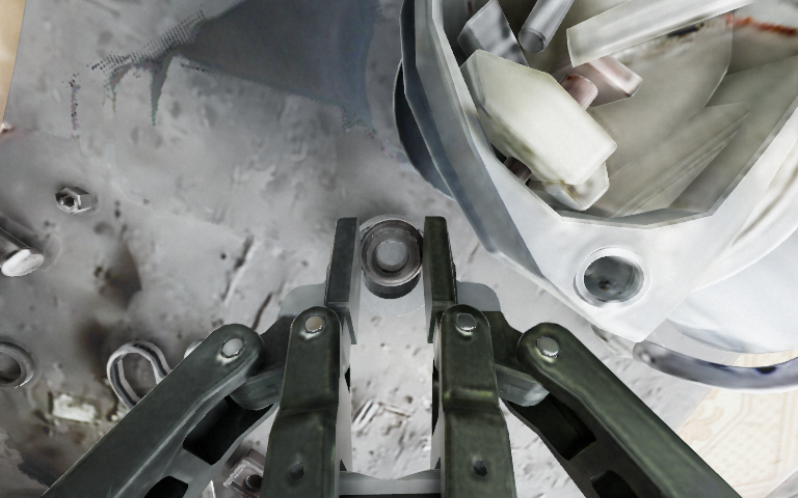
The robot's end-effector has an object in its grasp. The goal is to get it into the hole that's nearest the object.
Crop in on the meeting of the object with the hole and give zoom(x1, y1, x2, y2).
zoom(320, 140, 500, 320)
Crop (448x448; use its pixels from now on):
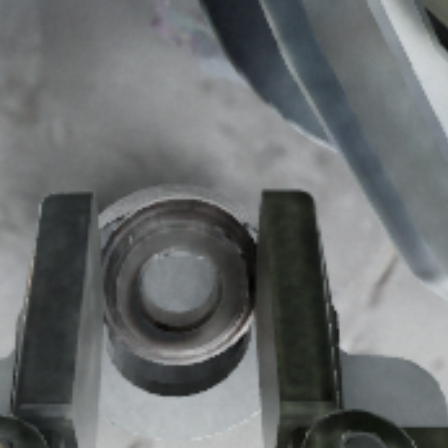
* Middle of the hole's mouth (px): (177, 327)
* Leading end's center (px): (179, 276)
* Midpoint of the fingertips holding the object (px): (177, 238)
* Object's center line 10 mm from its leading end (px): (179, 289)
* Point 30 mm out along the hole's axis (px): (177, 399)
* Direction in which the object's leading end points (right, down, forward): [-0.02, -0.18, 0.98]
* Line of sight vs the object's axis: 11 deg
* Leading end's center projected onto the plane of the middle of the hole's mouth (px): (179, 257)
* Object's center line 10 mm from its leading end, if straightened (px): (179, 294)
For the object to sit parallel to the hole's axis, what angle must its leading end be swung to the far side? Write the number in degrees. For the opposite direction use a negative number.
-5
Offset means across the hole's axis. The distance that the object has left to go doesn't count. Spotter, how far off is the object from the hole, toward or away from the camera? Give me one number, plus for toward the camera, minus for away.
+12.7 mm
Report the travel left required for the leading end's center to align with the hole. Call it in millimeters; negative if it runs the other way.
0.3
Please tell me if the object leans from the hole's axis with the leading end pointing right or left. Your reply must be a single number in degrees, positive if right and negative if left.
0
